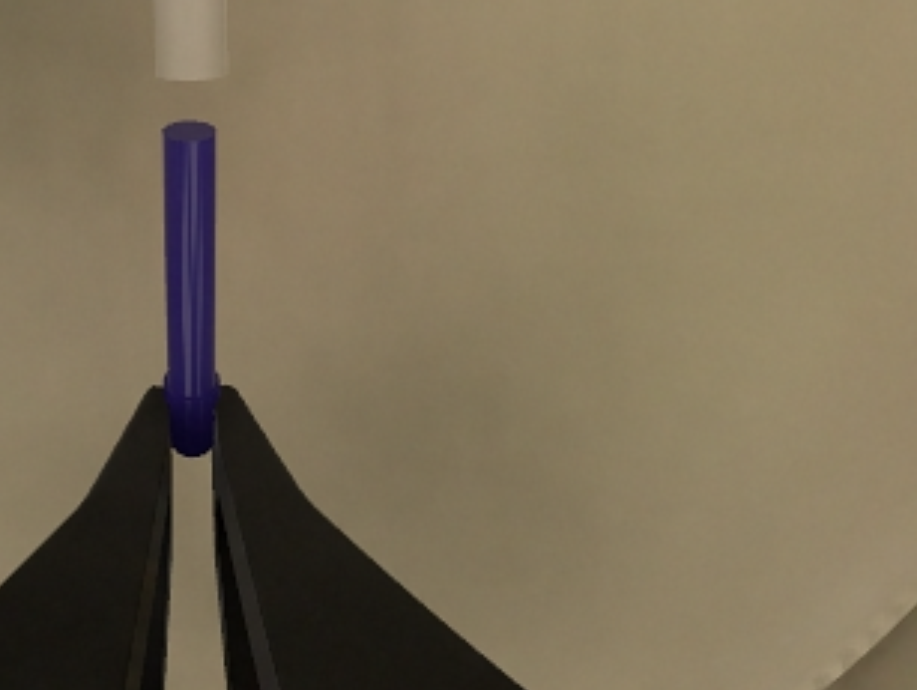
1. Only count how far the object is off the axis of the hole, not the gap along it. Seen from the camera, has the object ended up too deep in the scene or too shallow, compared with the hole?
Too shallow
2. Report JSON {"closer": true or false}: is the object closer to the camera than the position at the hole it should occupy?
{"closer": true}
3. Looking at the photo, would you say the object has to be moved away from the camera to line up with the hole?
Yes
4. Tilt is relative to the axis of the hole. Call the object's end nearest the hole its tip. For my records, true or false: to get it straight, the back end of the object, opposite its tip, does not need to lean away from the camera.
True
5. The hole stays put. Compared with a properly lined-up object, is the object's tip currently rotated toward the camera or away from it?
The tip is rotated 9° toward the camera.
